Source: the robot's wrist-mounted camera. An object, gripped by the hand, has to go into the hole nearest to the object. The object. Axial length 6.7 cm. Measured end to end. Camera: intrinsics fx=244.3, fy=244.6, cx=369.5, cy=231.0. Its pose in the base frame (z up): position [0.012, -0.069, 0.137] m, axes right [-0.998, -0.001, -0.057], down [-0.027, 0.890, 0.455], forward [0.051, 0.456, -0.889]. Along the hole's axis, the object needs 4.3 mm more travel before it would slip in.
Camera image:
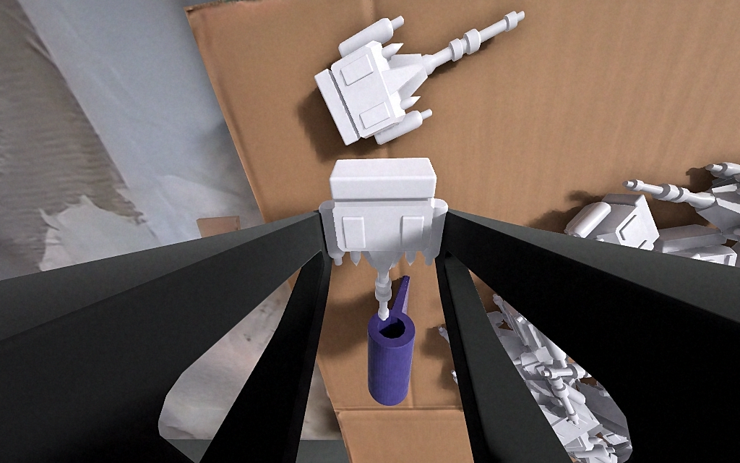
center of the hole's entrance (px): (391, 326)
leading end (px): (383, 318)
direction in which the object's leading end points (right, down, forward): [0.04, 0.80, 0.60]
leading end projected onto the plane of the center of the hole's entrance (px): (383, 325)
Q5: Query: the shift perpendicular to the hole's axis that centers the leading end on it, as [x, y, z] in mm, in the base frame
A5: [-3.4, 0.0, 0.4]
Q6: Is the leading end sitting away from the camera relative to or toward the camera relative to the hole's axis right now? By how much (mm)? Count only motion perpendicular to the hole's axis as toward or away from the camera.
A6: away, 0.3 mm
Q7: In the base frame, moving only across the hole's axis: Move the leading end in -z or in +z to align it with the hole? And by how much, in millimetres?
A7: +z, 0.4 mm
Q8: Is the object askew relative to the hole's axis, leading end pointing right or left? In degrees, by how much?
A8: right, 1.3°
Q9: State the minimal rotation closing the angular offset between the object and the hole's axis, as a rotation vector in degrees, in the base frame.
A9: [10, 0, -2]
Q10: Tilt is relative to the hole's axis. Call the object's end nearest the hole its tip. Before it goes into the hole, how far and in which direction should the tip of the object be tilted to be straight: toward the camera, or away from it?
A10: 9.7° toward the camera
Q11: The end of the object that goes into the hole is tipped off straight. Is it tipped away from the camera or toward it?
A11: away
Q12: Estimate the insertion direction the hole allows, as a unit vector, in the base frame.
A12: [0.00, 1.00, 0.00]
